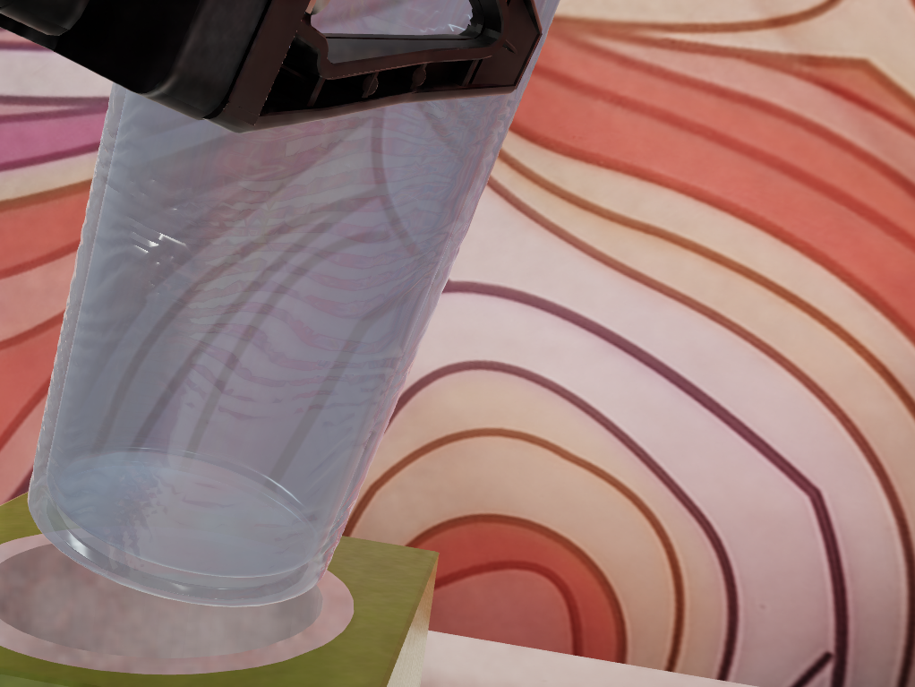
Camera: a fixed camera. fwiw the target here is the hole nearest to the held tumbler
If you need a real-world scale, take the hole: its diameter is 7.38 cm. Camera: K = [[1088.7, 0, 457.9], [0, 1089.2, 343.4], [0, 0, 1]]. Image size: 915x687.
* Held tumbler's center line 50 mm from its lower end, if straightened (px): [207, 309]
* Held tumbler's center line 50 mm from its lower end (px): [245, 323]

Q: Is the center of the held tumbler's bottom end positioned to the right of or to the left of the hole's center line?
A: Right

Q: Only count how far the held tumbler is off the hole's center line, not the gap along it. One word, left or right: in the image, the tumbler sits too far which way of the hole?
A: right
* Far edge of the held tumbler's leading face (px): [191, 470]
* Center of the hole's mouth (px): [159, 588]
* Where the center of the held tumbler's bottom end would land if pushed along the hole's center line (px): [176, 588]

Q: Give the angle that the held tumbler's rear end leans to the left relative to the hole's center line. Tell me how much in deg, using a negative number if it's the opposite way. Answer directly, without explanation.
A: -9

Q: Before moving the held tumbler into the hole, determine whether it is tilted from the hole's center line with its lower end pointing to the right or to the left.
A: Left
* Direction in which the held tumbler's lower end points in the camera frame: [-0.32, 0.92, 0.21]
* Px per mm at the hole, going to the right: 4.6

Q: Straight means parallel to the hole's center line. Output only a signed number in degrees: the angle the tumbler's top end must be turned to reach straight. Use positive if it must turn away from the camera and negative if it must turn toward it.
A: 8

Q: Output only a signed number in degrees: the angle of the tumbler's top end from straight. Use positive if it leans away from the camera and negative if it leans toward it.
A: -8
